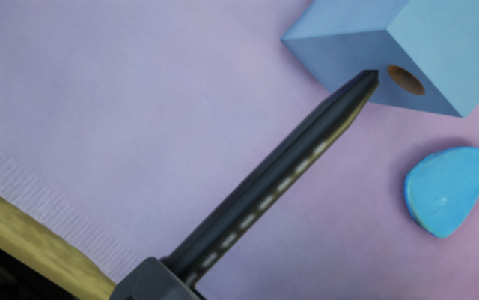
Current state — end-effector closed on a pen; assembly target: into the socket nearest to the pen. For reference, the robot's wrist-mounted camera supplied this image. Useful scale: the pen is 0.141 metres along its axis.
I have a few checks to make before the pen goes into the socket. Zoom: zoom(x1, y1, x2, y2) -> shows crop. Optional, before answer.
zoom(230, 10, 450, 230)
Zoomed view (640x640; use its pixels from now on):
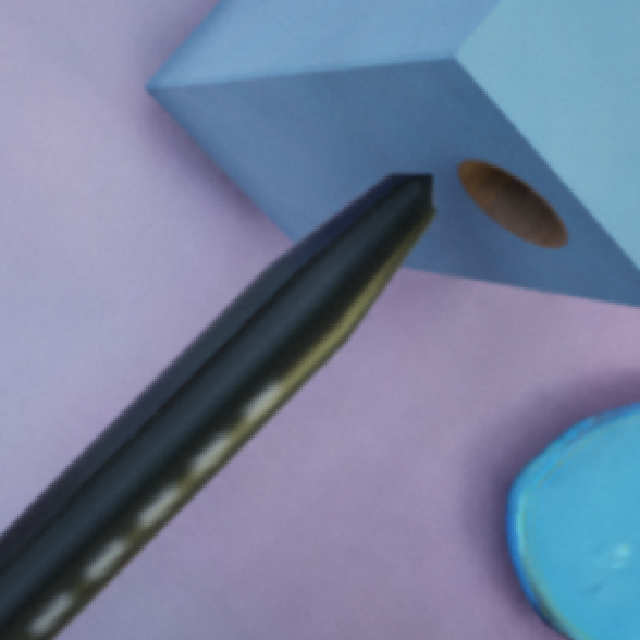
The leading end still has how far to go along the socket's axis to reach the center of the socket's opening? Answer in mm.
3.6 mm
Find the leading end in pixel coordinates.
[432, 174]
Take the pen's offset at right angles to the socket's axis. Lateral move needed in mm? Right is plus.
7.4 mm
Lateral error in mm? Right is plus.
-7.4 mm
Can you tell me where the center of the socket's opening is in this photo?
[511, 204]
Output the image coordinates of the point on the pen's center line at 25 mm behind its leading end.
[244, 365]
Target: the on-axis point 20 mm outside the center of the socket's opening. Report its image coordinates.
[373, 361]
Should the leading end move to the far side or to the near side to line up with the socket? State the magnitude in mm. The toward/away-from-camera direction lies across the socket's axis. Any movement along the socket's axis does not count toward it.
3.3 mm to the far side
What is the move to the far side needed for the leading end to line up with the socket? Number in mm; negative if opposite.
3.3
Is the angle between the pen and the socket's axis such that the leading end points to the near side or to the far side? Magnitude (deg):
2 deg to the near side
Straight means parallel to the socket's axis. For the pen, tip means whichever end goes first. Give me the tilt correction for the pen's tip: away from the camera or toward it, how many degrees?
Away from the camera, 2°
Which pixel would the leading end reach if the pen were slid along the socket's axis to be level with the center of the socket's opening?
[458, 145]
